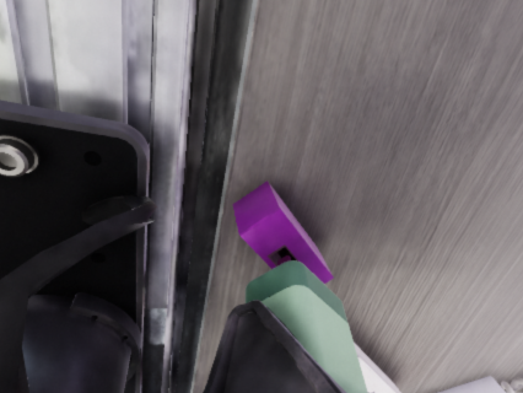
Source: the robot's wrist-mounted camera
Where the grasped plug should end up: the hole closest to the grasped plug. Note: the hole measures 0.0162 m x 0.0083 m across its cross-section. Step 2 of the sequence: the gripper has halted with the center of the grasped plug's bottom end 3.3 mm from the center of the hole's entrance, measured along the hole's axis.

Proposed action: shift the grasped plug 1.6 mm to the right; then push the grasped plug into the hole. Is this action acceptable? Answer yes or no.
No. That move goes the wrong way. Swing the grasped plug's rear end 9.2° to the right and 5.3° toward the viewer, pivoting on its leading end. Turn it 4.1° clockwise, as seen from its rear end. Shift the grasped plug 1.6 mm to the left. Then slide it straight in.
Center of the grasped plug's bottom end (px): x=291, y=265
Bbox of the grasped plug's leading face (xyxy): [276, 254, 305, 276]
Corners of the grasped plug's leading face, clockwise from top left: x=276, y=260, x=288, y=254, x=305, y=270, x=294, y=276
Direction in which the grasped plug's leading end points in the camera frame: [-0.16, -0.66, 0.74]
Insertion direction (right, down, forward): [-0.29, -0.54, 0.79]
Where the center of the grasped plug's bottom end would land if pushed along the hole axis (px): x=289, y=261
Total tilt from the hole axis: 10.6°
